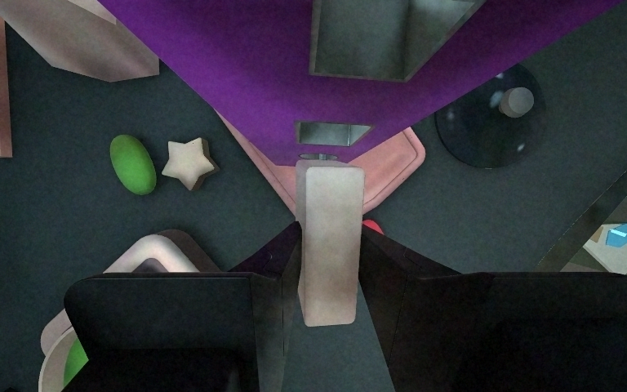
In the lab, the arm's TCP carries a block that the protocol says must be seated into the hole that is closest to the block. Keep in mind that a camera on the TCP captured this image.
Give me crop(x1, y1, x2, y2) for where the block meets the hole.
crop(200, 70, 500, 370)
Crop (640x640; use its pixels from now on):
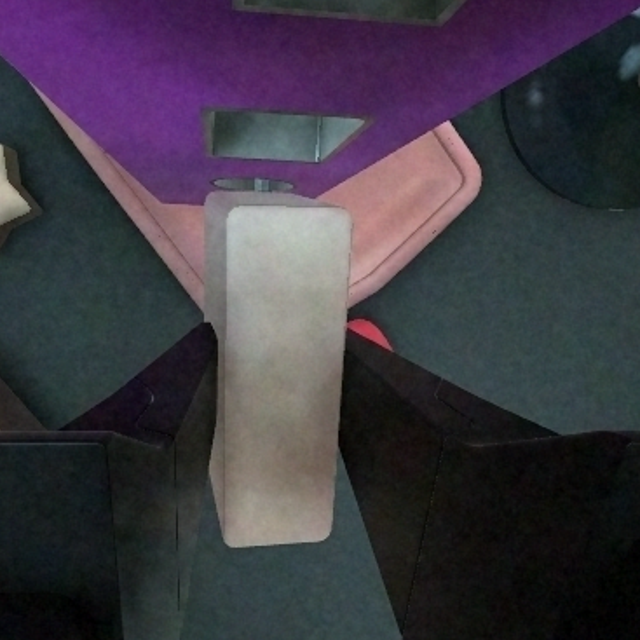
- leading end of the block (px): [269, 196]
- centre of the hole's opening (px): [275, 141]
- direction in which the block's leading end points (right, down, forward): [0.03, -0.97, -0.24]
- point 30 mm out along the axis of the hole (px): [268, 289]
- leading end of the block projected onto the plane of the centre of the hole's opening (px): [272, 142]
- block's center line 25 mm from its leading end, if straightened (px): [263, 317]

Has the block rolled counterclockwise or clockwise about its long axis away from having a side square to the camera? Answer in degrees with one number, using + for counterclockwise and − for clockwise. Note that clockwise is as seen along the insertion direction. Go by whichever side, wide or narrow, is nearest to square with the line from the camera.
-15

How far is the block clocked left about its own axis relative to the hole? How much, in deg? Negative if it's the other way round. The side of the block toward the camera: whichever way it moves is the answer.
-9

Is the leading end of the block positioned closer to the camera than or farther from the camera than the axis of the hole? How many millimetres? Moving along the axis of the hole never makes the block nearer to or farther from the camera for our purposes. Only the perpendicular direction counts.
2 mm farther

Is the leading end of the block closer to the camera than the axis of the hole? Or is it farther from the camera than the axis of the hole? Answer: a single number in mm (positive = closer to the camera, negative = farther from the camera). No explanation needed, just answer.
-2

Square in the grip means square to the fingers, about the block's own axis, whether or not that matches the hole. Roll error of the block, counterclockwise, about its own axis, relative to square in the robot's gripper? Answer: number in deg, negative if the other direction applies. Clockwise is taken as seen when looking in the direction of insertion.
-9

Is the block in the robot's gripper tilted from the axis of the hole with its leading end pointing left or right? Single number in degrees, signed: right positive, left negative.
-1

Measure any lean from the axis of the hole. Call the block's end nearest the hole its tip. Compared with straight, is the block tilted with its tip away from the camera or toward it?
It's tilted with its tip toward the camera.

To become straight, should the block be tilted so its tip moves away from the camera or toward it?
It should be tilted so its tip moves away from the camera.
